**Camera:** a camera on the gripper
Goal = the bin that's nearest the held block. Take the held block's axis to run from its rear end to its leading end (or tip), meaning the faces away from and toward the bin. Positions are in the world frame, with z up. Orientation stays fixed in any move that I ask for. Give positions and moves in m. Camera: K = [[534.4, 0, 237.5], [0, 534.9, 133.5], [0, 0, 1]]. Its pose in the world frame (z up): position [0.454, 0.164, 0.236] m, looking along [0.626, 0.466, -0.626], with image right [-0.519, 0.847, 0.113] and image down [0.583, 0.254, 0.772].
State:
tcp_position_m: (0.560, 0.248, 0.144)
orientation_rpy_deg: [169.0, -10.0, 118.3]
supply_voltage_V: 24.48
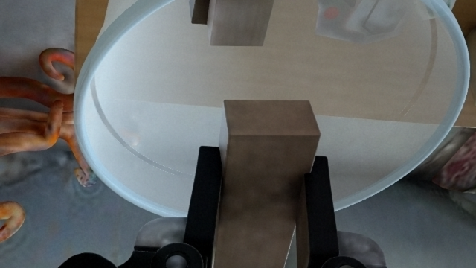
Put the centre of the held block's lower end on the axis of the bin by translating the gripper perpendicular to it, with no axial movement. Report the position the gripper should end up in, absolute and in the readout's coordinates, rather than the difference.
(0.537, 0.243, 0.144)
